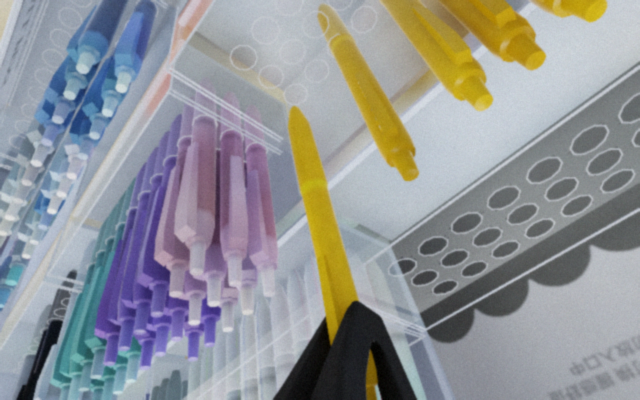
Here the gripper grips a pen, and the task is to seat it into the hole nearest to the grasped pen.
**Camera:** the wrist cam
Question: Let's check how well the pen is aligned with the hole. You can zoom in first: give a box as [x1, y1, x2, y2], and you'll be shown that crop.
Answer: [260, 70, 360, 170]
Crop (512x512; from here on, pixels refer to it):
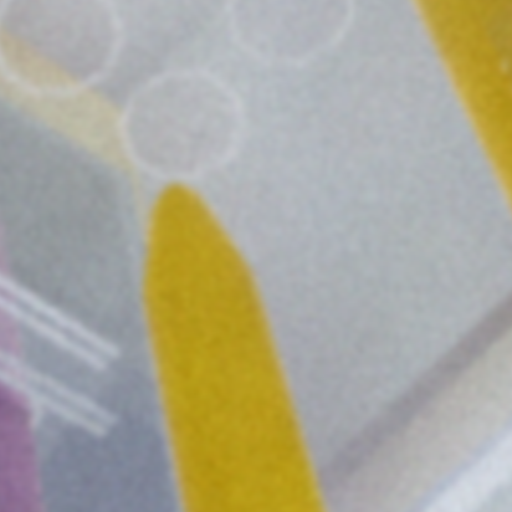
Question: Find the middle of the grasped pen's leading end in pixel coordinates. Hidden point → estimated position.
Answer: (174, 190)
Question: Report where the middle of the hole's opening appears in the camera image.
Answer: (181, 125)
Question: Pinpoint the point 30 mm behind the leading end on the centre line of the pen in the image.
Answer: (230, 418)
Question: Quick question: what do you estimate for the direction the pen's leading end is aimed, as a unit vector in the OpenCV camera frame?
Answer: [-0.21, -0.82, 0.54]
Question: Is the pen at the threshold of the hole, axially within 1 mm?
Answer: no
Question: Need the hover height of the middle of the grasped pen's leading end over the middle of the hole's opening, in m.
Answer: 0.0101 m
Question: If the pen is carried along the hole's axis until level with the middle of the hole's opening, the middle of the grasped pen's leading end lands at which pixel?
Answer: (161, 135)
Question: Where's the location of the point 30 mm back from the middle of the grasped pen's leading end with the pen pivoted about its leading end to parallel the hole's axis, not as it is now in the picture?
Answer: (216, 377)
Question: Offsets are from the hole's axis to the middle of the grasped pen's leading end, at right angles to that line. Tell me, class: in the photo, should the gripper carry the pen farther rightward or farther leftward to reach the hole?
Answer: It should carry it farther rightward.
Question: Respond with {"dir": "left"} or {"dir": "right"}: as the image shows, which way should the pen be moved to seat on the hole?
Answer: {"dir": "right"}
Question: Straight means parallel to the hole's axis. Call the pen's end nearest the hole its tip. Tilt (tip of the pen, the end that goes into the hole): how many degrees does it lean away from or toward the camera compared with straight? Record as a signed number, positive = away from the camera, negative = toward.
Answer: -10.3°
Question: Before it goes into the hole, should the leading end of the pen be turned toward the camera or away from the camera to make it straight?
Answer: away
